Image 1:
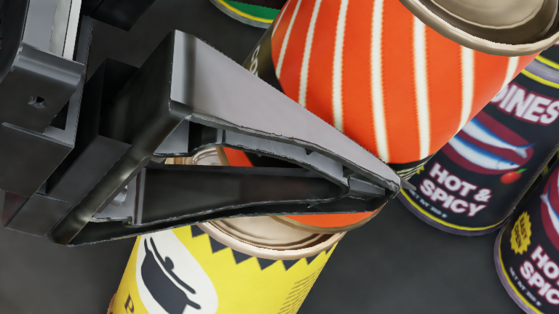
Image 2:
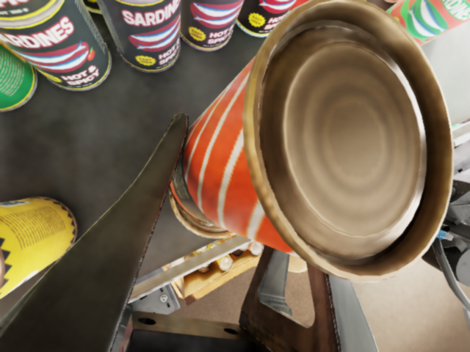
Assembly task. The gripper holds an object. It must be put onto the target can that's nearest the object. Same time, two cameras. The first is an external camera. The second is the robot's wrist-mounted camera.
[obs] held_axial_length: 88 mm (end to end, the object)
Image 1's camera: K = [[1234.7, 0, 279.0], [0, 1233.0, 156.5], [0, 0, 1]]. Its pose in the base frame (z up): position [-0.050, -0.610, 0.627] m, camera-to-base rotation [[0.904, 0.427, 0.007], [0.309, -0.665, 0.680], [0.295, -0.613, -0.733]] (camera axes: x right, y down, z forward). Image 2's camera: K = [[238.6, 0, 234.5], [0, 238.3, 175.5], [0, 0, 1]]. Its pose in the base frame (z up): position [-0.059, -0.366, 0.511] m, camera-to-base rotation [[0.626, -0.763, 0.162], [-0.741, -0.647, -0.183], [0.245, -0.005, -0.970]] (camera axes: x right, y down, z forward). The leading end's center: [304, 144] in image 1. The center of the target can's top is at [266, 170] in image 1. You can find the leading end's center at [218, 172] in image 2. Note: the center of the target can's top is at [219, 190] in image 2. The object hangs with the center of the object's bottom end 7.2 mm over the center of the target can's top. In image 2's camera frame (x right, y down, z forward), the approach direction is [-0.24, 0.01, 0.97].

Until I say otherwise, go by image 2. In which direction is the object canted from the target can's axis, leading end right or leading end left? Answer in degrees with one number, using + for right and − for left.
-10
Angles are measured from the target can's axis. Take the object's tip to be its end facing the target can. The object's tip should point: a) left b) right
b
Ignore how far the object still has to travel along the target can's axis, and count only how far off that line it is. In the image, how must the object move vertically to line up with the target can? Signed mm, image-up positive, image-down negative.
-9.8 mm
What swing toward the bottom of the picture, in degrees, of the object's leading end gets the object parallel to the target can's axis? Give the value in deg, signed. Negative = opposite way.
-3
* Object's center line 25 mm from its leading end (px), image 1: [345, 96]
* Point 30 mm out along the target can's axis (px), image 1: [300, 98]
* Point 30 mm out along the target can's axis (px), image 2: [232, 194]
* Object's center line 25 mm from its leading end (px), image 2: [238, 167]
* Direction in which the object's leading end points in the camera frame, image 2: [-0.40, 0.06, 0.91]
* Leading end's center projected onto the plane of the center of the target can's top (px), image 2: [215, 172]
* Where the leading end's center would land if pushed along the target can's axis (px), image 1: [296, 161]
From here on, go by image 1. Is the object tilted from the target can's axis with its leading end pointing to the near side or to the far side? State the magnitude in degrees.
Far side, 5 degrees
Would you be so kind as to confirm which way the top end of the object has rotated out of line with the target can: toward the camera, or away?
Toward
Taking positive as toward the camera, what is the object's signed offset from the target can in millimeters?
-8.0 mm
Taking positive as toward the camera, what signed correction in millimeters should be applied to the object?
+8.0 mm
